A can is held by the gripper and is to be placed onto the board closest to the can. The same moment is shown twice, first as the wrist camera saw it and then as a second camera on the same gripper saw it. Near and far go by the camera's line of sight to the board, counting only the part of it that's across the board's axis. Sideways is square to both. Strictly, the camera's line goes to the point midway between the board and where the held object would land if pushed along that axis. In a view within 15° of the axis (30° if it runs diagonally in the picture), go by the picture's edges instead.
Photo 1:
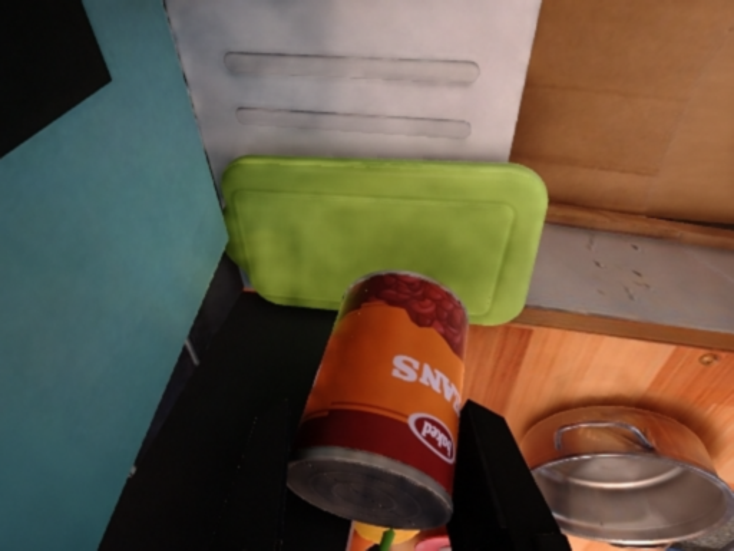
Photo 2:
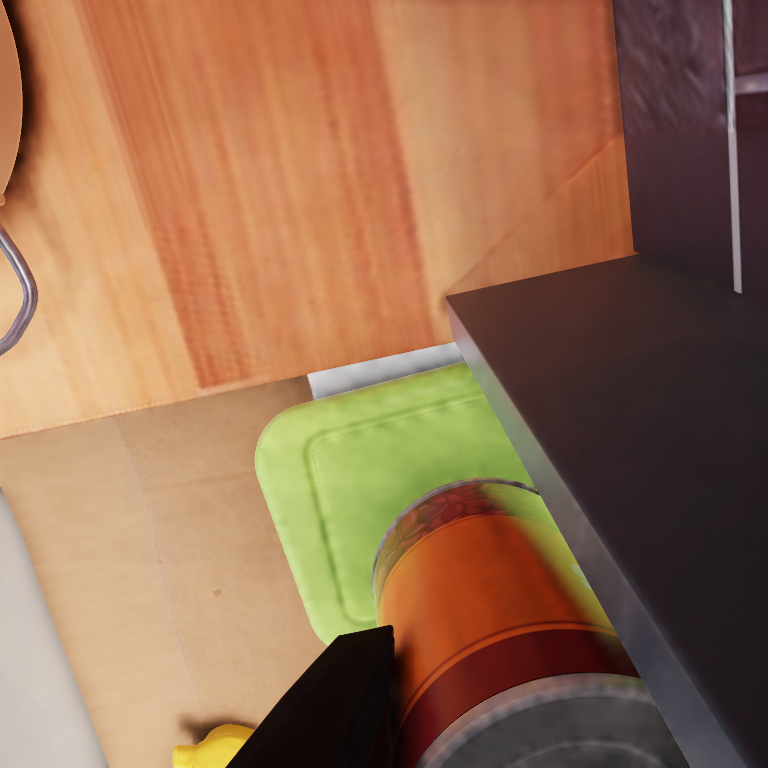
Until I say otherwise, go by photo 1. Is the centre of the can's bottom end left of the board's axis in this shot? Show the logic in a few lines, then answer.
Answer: Leading end at [404, 315], board at [365, 254]
Gap along the axis ≈ 28.9 mm
Pushed straight on, it lands at [414, 262]
Its miss has a component of 49.6 px right
Scale that way ≈ 2.51 px/mm
Offset = 49.6 / 2.51 = 19.8 mm
Answer: No
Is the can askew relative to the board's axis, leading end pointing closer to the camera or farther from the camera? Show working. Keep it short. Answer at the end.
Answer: Leading end at [404, 315]
50 mm back along its center line: [373, 454]
If it were straight, that would be at [377, 450]
The difference has a component of 6.1 px farther from the camera
At about 1.76 px/mm, that's 6.1 / 1.76 = 3.5 mm
Its tail end leans asin(3.5 / 50) = 4° that way, so its leading end points closer to the camera
Answer: Closer
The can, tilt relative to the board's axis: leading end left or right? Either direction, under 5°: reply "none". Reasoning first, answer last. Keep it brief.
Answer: Leading end at [404, 315]
50 mm back along its center line: [373, 454]
If it were straight, that would be at [377, 450]
The difference has a component of 2.6 px left
At about 3.73 px/mm, that's 2.6 / 3.73 = 0.7 mm
Its tail end leans asin(0.7 / 50) = 1° that way, so its leading end points right
Answer: none
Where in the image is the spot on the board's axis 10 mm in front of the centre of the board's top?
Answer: [359, 270]
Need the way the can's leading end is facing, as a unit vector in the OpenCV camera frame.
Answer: [0.22, -0.70, 0.68]
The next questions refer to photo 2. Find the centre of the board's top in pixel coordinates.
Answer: [536, 494]
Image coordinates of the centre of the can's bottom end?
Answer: [478, 575]
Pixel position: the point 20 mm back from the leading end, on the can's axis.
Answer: [500, 634]
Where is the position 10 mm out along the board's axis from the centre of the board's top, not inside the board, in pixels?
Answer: [547, 514]
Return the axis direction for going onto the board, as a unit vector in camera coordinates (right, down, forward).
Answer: [-0.05, -0.33, 0.94]
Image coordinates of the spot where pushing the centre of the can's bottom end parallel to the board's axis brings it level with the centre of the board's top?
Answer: [457, 506]
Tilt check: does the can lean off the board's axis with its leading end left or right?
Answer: Left
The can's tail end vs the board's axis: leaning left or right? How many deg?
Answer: 2° right
